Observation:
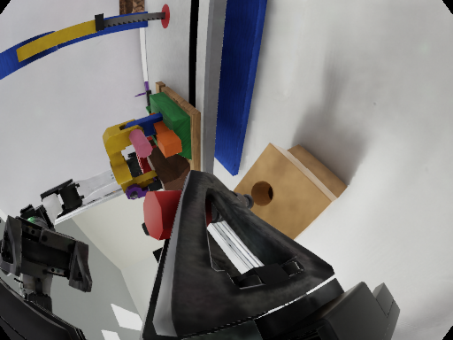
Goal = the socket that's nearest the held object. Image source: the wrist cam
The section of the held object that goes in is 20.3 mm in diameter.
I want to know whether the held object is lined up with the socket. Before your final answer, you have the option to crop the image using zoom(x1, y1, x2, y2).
zoom(200, 150, 300, 250)
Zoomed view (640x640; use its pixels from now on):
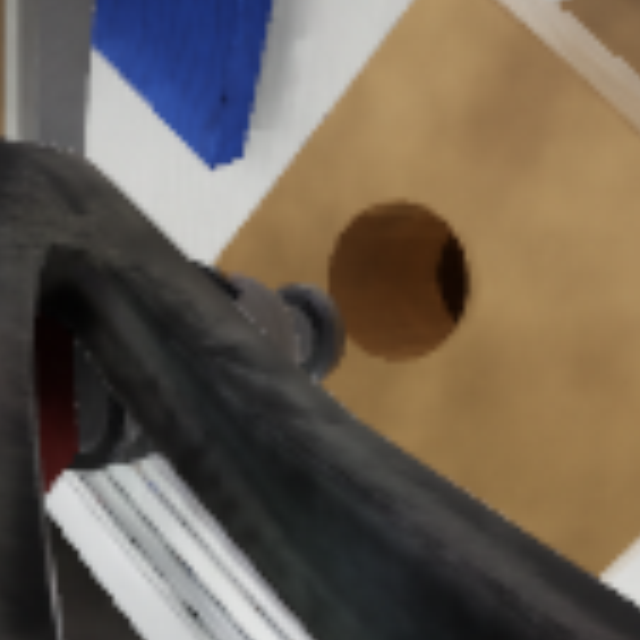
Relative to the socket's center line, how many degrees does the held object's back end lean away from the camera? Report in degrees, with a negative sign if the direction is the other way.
4.8
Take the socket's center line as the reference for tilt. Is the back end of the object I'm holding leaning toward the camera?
No.
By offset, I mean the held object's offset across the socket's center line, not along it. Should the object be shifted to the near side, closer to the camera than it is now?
Yes
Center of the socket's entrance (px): (396, 280)
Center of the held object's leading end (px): (308, 332)
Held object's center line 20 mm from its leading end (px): (193, 352)
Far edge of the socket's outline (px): (327, 287)
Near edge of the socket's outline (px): (468, 273)
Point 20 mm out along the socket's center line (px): (312, 285)
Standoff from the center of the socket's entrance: 17.0 mm
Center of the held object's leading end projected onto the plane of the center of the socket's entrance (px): (379, 324)
